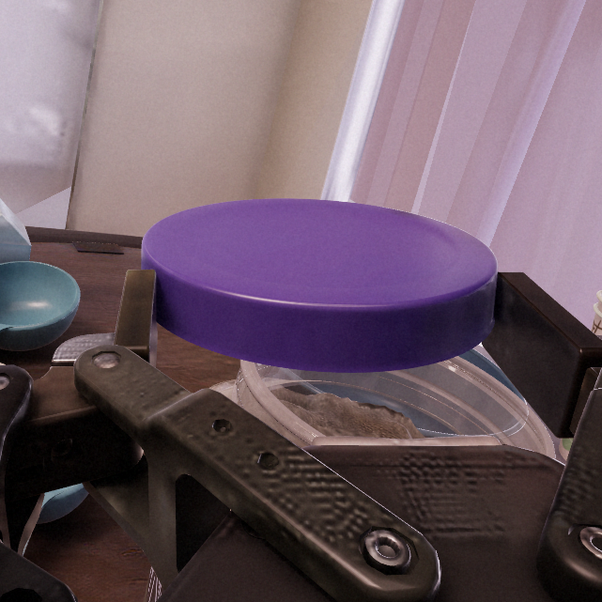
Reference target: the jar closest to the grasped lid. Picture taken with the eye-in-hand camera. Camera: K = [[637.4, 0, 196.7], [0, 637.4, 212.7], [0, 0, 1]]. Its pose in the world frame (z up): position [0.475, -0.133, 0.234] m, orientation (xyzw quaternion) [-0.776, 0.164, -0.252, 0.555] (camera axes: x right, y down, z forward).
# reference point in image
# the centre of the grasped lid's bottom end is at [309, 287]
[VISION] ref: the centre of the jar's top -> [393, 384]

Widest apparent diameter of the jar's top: 329 px
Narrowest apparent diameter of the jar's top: 132 px
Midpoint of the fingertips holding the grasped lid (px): [311, 281]
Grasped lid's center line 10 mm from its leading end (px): [311, 253]
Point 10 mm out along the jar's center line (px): [404, 352]
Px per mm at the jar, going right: 3.8
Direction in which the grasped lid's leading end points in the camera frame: [-0.01, 0.97, 0.26]
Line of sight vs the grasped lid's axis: 69 degrees
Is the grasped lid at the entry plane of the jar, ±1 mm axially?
No
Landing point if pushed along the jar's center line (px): [290, 355]
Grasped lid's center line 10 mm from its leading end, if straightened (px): [318, 254]
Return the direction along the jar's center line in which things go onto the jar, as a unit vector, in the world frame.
[0.00, 0.00, -1.00]
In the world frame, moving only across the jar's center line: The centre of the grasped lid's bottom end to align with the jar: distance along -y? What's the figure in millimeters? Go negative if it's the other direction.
20.4
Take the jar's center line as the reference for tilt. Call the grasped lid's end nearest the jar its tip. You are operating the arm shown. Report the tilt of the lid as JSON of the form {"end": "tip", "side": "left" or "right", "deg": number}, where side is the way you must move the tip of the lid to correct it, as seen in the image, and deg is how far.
{"end": "tip", "side": "left", "deg": 11}
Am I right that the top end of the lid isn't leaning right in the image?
Yes
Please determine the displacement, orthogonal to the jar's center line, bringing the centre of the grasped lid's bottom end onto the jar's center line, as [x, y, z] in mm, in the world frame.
[21.9, -20.4, 0.0]
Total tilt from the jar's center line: 12 degrees
